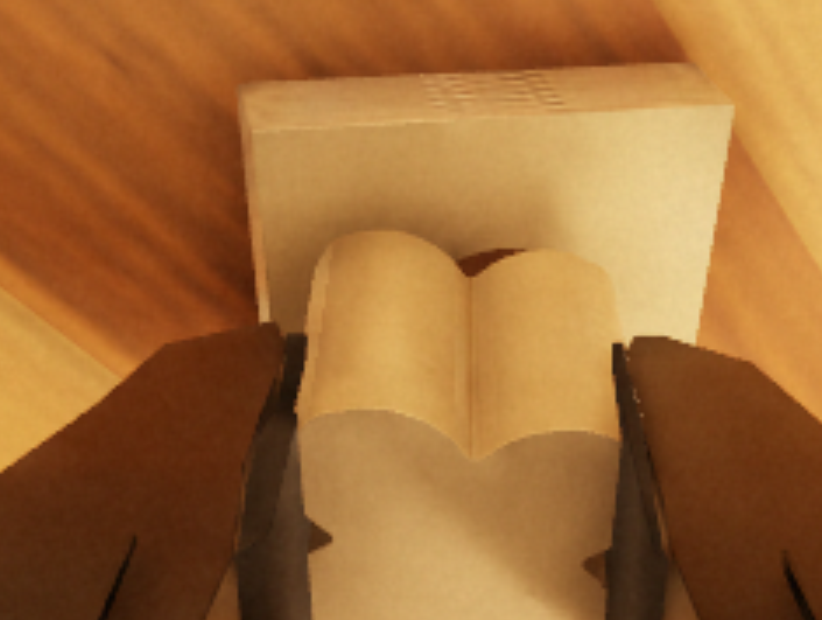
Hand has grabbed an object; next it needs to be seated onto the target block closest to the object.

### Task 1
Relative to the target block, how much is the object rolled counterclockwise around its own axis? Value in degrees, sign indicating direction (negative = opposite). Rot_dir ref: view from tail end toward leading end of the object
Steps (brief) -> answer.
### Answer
Across its leading end, its midline runs from [308, 343] to [600, 376]
Matched to the target block, that would run from [308, 358] to [602, 361]
So it's rolled about 7° clockwise
Final answer: -7

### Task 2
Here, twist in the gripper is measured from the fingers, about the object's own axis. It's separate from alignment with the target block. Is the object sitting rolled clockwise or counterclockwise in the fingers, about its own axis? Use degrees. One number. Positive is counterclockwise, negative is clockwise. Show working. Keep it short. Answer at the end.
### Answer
Across its leading end, its midline runs from [308, 343] to [600, 376]
Square in the fingers, that would run from [308, 359] to [603, 360]
So it's rolled about 7° clockwise
Final answer: -7

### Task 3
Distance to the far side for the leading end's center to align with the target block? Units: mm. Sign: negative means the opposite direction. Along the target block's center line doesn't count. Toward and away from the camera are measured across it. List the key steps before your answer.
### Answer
Leading end at [456, 360], target block at [495, 326]
Gap along the axis ≈ 5.3 mm
Pushed straight on, it lands at [441, 327]
Its miss has a component of 22.6 px to the near side
Scale that way ≈ 8.43 px/mm
Offset = 22.6 / 8.43 = 2.7 mm
Final answer: 2.7

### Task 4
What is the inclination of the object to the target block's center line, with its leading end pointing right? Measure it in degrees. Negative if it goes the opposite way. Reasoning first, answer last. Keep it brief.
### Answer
Leading end at [456, 360]
20 mm back along its center line: [457, 499]
If it were straight, that would be at [520, 505]
The difference has a component of 53.4 px left
At about 12.63 px/mm, that's 53.4 / 12.63 = 4.2 mm
Its tail end leans asin(4.2 / 20) = 12° that way, so its leading end points right
Final answer: 12

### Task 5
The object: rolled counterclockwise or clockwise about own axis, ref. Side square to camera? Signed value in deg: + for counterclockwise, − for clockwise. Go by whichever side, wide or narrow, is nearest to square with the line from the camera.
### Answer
-8

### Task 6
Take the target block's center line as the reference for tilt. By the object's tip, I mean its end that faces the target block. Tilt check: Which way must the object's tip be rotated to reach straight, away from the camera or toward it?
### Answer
The tip must be rotated 8° toward the camera.

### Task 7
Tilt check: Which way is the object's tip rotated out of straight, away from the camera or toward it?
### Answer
The tip is rotated 8° away from the camera.

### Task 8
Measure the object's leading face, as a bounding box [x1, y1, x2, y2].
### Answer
[299, 219, 628, 481]

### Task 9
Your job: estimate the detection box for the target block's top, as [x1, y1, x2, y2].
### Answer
[250, 88, 741, 532]

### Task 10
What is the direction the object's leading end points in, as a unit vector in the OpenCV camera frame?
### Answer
[-0.03, -0.61, 0.79]

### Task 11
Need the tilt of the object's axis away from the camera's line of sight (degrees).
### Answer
33°
